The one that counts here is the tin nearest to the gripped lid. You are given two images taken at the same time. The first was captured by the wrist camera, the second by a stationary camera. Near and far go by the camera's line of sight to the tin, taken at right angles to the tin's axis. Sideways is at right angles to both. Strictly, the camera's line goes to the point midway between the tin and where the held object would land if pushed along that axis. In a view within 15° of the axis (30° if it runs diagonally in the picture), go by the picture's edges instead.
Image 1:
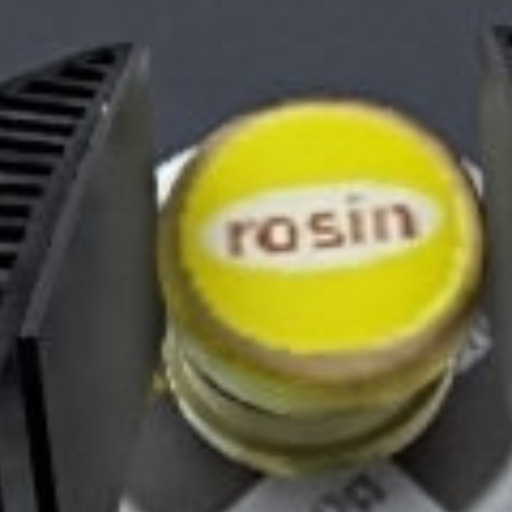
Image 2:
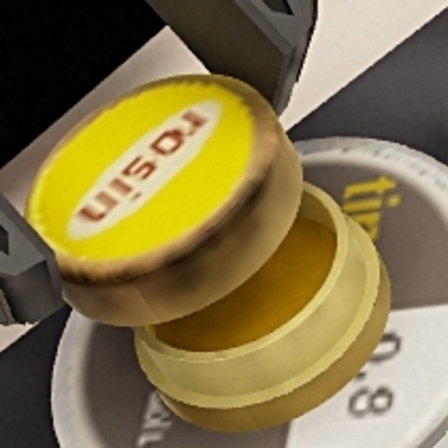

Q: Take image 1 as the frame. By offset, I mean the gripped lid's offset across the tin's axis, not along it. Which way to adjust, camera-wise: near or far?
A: Far.
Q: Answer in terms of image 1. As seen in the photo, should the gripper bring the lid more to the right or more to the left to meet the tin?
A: It should bring it more to the left.
